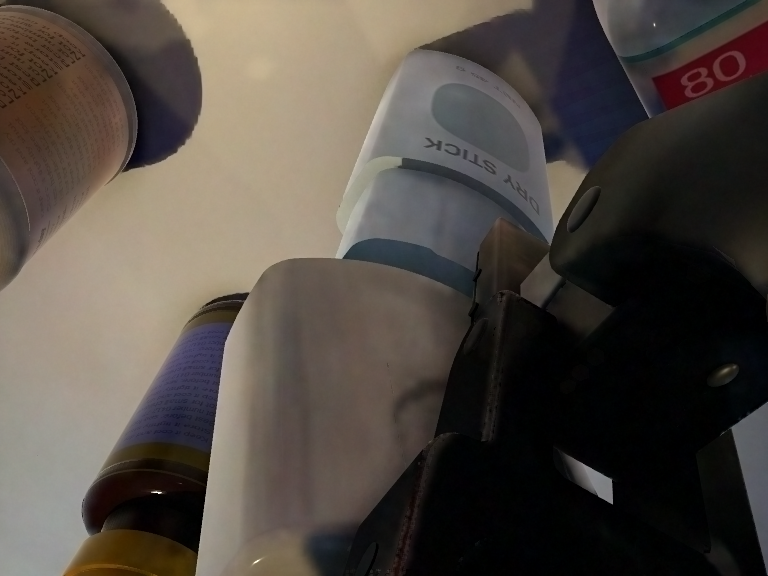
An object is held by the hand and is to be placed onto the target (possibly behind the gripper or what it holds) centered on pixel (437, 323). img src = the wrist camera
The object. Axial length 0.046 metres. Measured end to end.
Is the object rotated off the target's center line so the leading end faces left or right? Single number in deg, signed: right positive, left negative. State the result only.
-13

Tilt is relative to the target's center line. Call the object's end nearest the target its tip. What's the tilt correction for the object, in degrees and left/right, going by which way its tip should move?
13° right

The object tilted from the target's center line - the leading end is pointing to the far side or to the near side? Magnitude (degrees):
far side, 4 degrees

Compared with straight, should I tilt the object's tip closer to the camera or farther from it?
Closer to the camera.

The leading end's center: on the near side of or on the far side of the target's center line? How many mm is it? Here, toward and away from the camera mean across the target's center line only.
near side, 6.7 mm

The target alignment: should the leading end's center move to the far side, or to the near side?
far side
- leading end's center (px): (386, 363)
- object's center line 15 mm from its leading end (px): (399, 435)
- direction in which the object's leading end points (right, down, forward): [-0.11, -0.52, 0.85]

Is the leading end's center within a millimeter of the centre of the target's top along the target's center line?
no
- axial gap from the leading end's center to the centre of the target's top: 20.4 mm
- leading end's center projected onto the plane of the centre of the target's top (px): (402, 285)
